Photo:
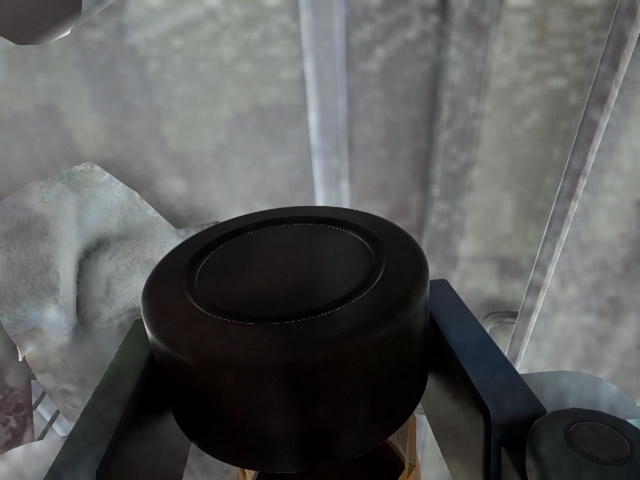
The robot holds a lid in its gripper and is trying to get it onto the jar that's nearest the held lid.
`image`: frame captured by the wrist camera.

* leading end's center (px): (299, 358)
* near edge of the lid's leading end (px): (312, 472)
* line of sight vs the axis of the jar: 28°
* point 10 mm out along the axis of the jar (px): (320, 403)
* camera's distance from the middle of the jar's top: 10.6 cm
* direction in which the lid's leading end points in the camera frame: [0.08, 0.88, 0.46]
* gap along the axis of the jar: 25 mm
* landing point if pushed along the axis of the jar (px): (310, 431)
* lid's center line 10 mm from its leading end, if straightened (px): (293, 320)

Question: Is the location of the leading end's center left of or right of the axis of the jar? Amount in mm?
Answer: 3 mm left

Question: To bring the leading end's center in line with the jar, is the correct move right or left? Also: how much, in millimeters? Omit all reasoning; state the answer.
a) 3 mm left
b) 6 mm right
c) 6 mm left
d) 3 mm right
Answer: d

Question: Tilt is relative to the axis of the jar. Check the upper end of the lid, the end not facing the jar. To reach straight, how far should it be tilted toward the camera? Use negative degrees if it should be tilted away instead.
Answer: 12°

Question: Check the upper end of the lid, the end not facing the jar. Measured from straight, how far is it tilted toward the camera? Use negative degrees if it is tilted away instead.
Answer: -12°
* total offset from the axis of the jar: 3 mm
